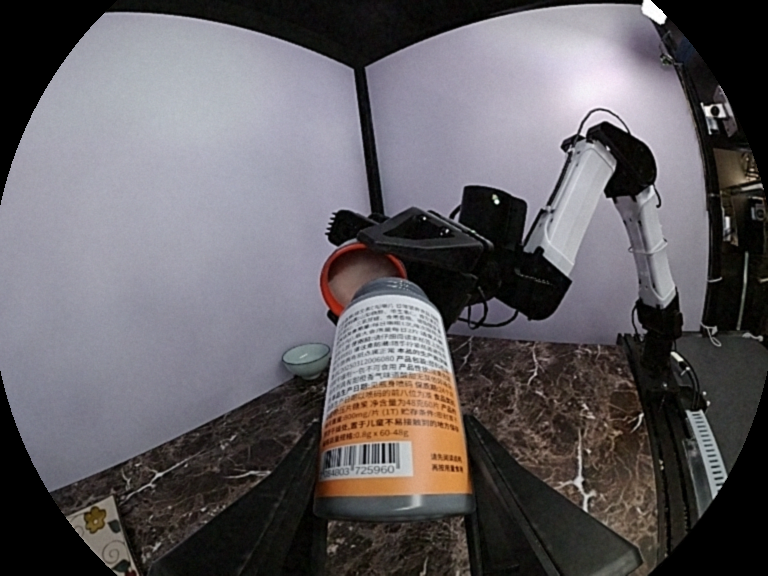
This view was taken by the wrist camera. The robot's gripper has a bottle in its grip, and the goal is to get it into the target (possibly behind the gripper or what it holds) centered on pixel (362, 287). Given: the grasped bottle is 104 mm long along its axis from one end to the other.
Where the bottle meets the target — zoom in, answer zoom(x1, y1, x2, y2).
zoom(210, 166, 620, 576)
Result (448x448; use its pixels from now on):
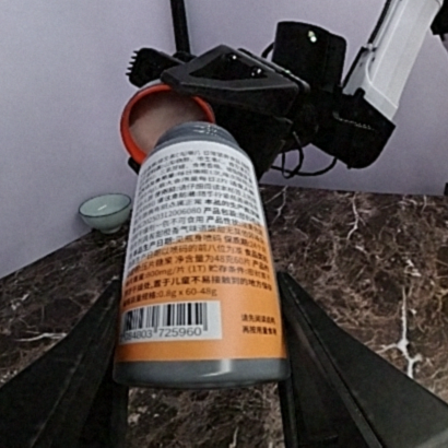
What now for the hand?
Swing the bottle's tail end 15.0° nearer to the camera, pivoting on its leading end. Move the bottle 15.7 mm to the left and 5.7 mm nearer to the camera. Then guide it straight in.
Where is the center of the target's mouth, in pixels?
x=167, y=133
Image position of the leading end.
x=196, y=155
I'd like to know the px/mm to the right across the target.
1.9
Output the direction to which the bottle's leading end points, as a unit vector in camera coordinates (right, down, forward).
[0.00, -0.62, 0.79]
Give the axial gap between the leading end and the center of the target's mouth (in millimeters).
11.5 mm
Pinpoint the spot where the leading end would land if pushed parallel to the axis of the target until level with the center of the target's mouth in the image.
x=196, y=145
